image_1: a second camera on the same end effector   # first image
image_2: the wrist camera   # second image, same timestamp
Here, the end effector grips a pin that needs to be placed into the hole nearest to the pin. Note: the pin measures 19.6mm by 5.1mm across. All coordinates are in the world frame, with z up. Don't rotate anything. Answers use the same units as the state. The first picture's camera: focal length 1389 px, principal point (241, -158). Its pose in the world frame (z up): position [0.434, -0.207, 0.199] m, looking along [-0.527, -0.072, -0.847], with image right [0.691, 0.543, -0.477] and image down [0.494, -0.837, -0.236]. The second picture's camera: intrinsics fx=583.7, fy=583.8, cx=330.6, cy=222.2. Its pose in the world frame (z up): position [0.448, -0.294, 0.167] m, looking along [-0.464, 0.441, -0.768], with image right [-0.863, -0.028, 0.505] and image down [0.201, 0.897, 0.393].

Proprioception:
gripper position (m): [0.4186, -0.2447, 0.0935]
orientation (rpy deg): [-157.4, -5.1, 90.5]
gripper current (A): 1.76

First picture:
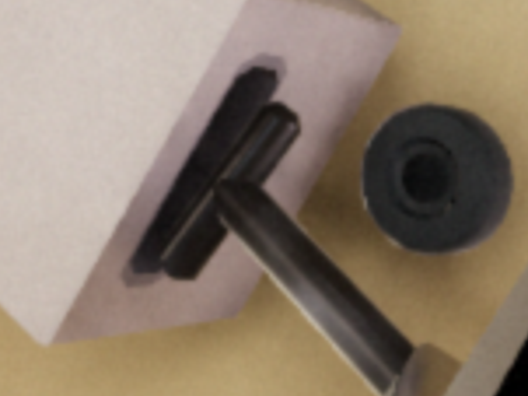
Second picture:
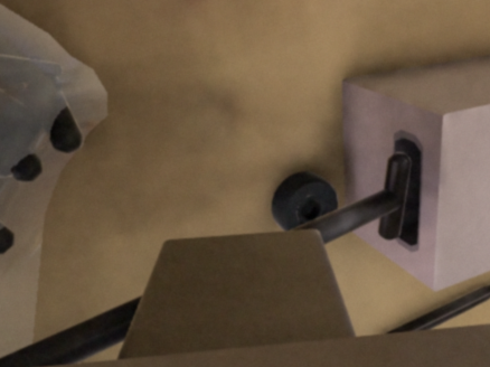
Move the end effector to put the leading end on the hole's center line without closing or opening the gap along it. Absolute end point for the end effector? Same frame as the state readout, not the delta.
[0.4186, -0.2449, 0.0938]
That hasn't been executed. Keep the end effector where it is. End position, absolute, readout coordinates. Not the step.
[0.4186, -0.2447, 0.0935]
